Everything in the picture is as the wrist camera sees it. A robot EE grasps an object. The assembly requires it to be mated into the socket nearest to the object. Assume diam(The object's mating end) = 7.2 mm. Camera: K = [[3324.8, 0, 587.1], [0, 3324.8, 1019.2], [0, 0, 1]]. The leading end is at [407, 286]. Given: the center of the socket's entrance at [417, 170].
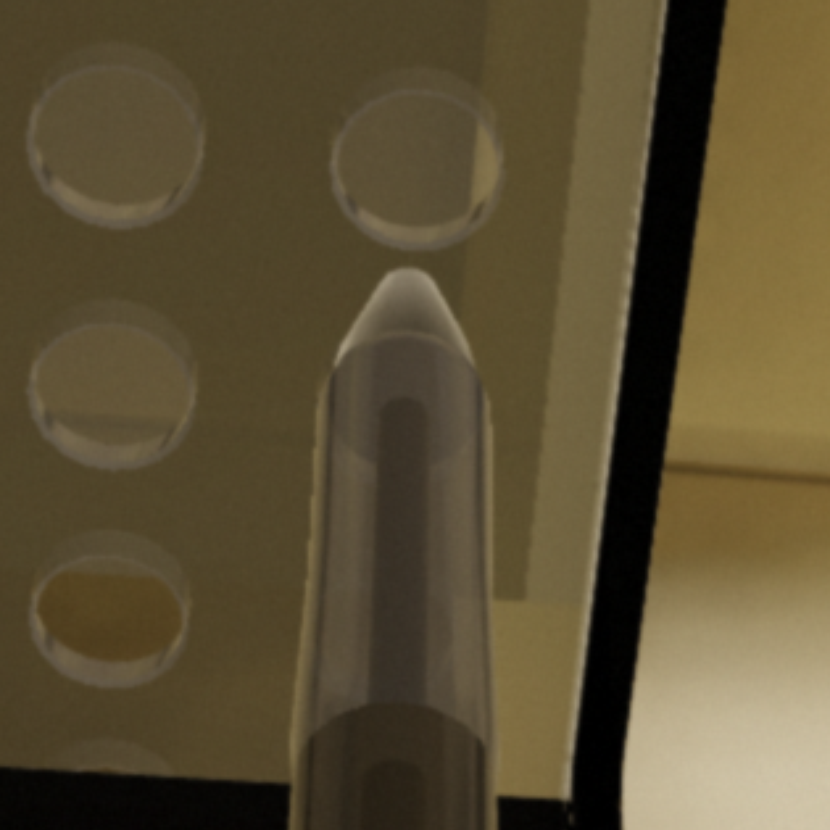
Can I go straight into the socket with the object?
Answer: Yes. It's lined up and straight, so slide it straight in.
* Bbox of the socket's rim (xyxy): [337, 96, 497, 243]
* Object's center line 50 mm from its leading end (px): [396, 730]
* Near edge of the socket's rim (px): [418, 95]
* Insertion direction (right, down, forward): [-0.04, -0.66, 0.75]
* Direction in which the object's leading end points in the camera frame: [-0.03, -0.64, 0.77]
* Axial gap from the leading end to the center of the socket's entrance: 16.2 mm
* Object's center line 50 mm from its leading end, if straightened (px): [403, 752]
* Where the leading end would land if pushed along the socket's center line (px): [409, 169]
